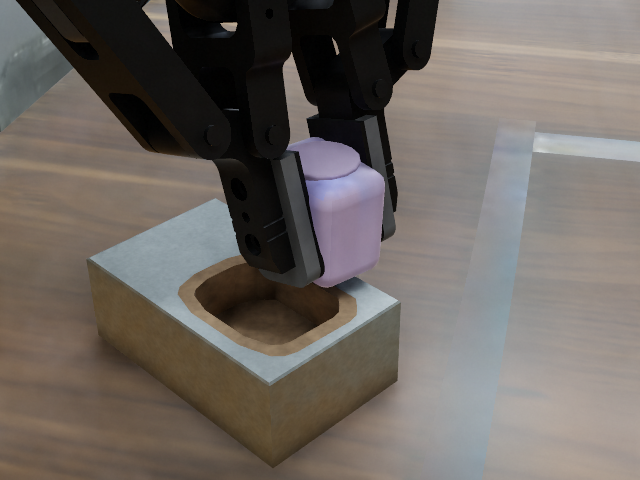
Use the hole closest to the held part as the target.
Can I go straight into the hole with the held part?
Not yet. Shift the held part 15.9 mm left and 12.6 mm toward the camera. Then push it straight in.
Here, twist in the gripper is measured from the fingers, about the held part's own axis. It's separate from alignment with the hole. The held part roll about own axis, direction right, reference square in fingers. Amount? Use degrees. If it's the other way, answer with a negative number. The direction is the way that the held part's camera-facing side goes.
-6
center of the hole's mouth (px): (264, 299)
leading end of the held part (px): (319, 258)
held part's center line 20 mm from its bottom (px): (319, 199)
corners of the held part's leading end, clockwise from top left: (261, 247), (313, 224), (378, 269), (325, 295)
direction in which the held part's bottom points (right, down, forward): [-0.01, 0.83, 0.56]
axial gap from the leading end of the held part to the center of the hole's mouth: 5.1 mm
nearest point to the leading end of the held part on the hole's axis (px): (264, 284)
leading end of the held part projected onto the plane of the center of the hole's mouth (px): (319, 272)
